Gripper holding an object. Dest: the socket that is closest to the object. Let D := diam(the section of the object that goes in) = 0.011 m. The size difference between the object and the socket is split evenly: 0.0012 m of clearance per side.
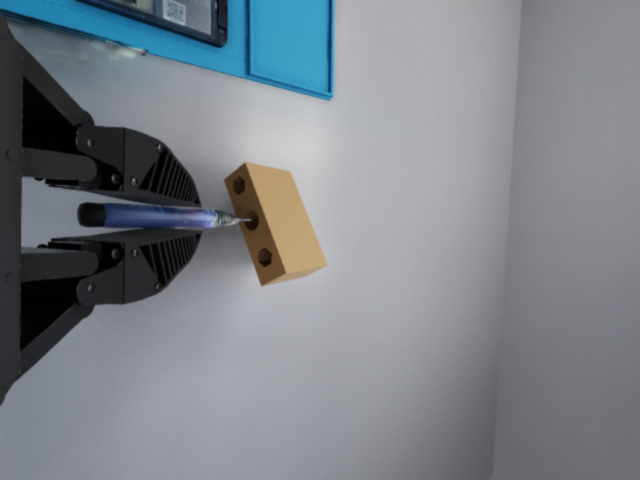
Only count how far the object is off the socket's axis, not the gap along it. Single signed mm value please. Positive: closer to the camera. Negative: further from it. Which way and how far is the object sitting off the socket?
1.9
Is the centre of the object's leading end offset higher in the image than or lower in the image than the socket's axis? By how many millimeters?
higher, 0.6 mm
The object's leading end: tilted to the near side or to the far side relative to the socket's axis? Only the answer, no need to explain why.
near side
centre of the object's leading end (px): (251, 219)
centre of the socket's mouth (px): (251, 220)
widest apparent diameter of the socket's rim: 20 px
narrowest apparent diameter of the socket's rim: 14 px
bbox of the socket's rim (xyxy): [244, 210, 258, 230]
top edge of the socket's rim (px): (251, 210)
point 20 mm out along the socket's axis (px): (228, 220)
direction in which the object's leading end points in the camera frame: [0.65, -0.02, 0.76]
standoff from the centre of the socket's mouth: 1.9 mm
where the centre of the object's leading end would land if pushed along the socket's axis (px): (253, 219)
